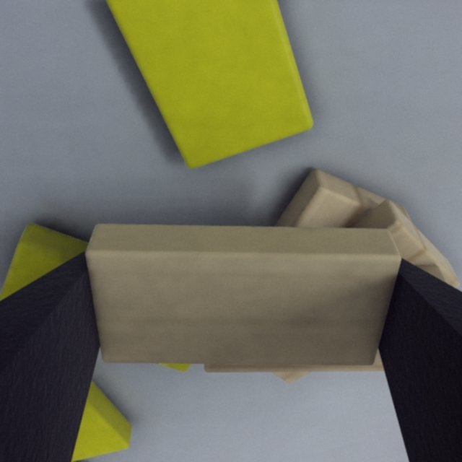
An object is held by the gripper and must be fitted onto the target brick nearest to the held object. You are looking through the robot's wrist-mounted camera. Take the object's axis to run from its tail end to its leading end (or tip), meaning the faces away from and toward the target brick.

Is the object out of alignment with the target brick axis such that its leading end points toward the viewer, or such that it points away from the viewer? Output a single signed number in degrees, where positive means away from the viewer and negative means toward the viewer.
3

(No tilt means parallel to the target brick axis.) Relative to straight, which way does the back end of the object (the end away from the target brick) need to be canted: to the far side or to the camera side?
Far side

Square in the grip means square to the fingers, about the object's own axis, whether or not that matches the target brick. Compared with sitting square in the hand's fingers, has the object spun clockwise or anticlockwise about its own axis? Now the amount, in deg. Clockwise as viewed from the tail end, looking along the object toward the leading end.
0 degrees
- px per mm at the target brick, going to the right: 6.0

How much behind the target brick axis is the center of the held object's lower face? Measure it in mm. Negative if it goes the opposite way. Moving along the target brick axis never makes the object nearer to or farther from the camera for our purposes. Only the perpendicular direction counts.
-17.7

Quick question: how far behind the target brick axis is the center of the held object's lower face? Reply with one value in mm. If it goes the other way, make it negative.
-17.7
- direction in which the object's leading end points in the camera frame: [-0.01, -0.56, 0.83]

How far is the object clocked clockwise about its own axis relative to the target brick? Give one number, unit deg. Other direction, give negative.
0

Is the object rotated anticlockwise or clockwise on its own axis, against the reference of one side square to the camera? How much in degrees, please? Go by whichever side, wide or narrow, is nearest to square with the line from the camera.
clockwise, 4 degrees
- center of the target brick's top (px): [321, 335]
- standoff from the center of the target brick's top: 3.2 mm
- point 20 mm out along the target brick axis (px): [344, 446]
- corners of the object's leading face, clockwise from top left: [94, 221], [389, 226], [364, 333], [110, 330]
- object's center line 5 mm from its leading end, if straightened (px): [241, 307]
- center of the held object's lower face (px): [240, 282]
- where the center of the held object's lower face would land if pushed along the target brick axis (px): [239, 267]
